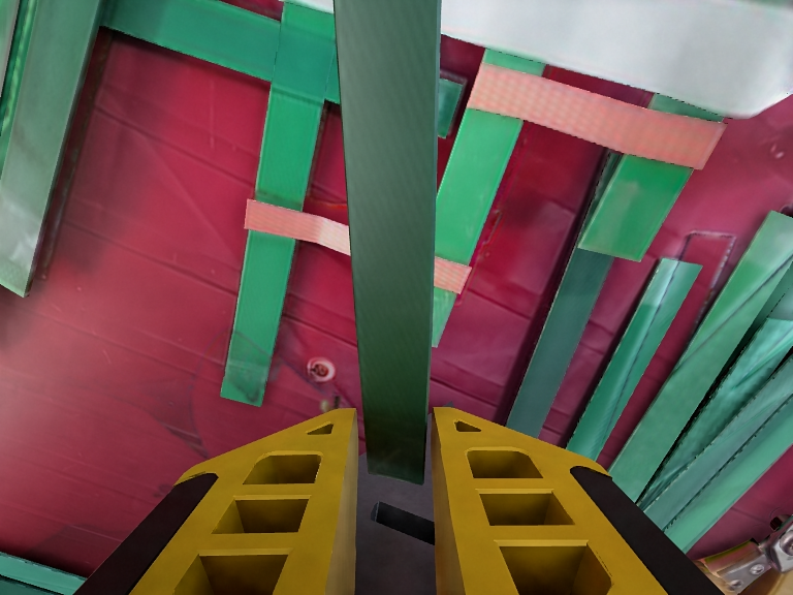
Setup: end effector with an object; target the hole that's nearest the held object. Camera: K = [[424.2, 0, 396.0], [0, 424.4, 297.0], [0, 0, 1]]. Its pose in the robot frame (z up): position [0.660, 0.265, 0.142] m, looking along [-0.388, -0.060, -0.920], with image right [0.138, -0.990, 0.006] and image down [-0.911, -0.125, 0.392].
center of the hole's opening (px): (406, 522)
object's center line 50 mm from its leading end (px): (385, 296)
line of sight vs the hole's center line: 40°
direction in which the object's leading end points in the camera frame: [0.04, 0.87, 0.50]
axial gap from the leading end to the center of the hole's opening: 23 mm
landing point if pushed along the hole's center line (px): (383, 545)
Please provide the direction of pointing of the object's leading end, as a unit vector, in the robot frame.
[-0.98, -0.17, -0.12]
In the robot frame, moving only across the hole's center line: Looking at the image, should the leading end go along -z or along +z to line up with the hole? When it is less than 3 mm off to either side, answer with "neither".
-z
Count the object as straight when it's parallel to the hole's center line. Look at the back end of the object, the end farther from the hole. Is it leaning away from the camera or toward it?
Toward it
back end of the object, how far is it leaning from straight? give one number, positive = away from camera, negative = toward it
-9°
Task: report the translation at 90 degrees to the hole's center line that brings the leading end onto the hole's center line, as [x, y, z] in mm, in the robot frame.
[0.0, -6.2, -7.3]
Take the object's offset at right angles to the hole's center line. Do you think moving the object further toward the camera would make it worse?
Yes
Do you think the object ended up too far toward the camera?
Yes
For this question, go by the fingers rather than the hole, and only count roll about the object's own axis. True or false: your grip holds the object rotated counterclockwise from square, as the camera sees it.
False
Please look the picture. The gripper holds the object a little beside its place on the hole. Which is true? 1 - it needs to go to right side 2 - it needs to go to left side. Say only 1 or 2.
1
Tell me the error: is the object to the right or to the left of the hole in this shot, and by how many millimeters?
To the left, 5 millimeters
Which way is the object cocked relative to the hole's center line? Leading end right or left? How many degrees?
right, 9°
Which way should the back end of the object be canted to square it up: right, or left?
It should be canted right.
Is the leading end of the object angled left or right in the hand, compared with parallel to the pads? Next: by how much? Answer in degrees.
right, 2°
